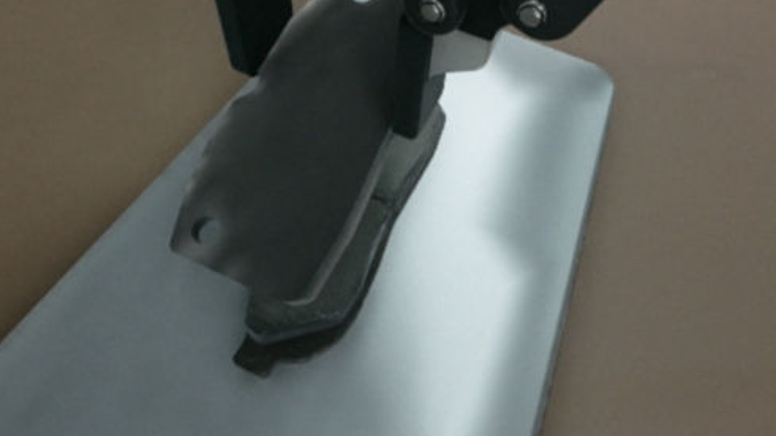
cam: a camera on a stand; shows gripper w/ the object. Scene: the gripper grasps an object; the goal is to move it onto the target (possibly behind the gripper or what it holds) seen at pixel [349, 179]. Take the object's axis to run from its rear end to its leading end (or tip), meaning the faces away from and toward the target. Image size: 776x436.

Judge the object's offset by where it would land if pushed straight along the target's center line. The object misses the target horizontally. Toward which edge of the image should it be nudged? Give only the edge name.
left
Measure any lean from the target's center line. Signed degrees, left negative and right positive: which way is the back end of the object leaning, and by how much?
-9°
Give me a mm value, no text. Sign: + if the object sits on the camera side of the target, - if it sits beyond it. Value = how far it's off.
4.7
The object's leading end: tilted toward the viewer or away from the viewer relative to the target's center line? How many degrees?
Away, 16°
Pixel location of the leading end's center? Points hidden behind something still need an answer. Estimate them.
(353, 141)
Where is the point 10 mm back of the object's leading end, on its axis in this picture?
(347, 127)
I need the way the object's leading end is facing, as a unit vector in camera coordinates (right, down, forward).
[-0.04, 0.40, 0.91]
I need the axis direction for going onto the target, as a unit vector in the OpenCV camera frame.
[-0.16, 0.64, 0.75]
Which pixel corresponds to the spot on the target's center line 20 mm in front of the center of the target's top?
(350, 141)
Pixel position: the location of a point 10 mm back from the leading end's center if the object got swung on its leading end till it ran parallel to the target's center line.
(353, 118)
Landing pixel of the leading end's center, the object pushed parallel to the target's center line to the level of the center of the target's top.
(351, 192)
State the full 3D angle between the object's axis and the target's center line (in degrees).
18°
